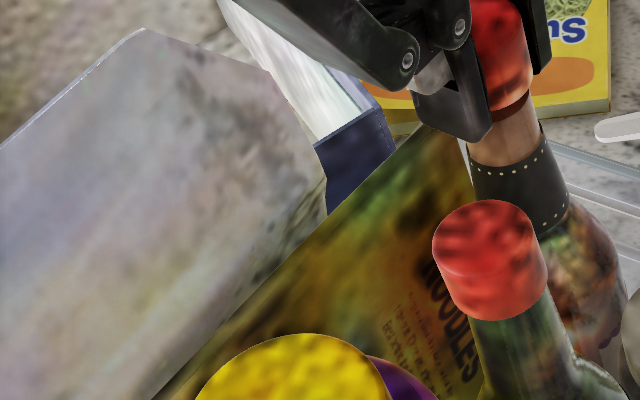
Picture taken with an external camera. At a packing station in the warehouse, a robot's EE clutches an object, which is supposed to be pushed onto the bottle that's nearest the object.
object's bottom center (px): (486, 79)
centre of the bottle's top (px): (491, 96)
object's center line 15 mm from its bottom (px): (477, 39)
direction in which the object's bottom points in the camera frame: [0.25, 0.64, 0.73]
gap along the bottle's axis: 6.4 mm
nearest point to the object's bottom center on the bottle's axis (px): (486, 79)
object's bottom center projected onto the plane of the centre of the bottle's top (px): (491, 95)
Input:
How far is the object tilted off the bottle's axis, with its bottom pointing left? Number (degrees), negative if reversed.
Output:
3
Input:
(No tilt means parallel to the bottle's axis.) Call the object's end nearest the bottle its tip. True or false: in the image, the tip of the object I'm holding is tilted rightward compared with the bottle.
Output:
False
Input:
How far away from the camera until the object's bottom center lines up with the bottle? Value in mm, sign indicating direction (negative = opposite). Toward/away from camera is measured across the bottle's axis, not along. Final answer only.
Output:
-0.3
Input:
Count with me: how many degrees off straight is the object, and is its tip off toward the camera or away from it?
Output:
2 degrees, away from the camera.
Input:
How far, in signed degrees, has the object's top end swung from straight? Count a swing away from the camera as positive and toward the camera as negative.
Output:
-2°
